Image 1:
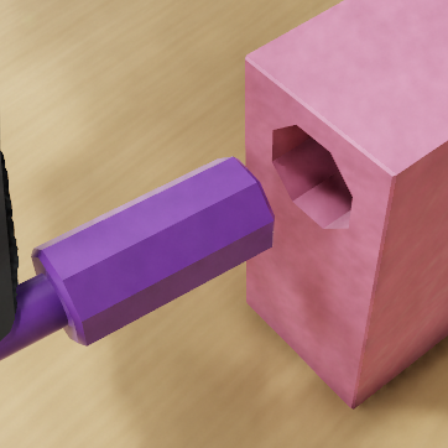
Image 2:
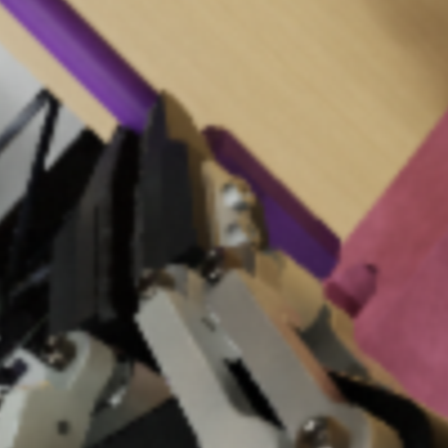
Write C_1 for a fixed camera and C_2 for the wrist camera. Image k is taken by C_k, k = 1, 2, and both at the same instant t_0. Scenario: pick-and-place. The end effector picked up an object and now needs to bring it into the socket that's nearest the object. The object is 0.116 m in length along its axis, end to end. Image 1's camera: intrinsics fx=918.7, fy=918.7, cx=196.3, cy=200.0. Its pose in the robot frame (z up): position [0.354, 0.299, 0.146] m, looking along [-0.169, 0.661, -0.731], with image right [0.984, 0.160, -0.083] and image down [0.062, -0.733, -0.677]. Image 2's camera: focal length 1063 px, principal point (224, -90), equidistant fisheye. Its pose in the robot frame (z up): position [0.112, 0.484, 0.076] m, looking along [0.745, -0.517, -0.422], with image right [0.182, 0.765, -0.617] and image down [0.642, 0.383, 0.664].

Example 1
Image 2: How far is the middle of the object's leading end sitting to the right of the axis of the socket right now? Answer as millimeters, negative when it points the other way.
0
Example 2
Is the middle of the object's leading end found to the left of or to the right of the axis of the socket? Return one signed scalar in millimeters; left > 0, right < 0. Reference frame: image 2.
0
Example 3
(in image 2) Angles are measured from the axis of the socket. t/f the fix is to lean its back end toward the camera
false
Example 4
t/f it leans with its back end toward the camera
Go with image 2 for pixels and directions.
true
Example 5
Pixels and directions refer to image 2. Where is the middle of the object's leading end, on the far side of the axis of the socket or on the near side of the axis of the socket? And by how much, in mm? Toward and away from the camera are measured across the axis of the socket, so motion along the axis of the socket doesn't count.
3 mm to the near side
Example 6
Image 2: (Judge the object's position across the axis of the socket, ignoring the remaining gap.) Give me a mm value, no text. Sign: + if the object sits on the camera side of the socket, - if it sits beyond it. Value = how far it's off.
3
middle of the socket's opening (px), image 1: (310, 178)
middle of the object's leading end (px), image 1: (248, 200)
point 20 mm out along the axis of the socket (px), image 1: (227, 232)
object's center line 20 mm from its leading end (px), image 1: (155, 247)
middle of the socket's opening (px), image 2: (340, 300)
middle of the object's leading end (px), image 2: (310, 270)
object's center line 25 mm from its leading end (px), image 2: (236, 201)
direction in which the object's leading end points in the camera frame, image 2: [0.66, 0.72, 0.23]
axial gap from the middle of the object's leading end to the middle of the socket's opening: 12 mm
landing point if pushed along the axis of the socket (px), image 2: (346, 303)
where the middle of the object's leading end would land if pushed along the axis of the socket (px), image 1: (299, 168)
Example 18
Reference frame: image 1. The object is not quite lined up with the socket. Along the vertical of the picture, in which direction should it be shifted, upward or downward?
Downward
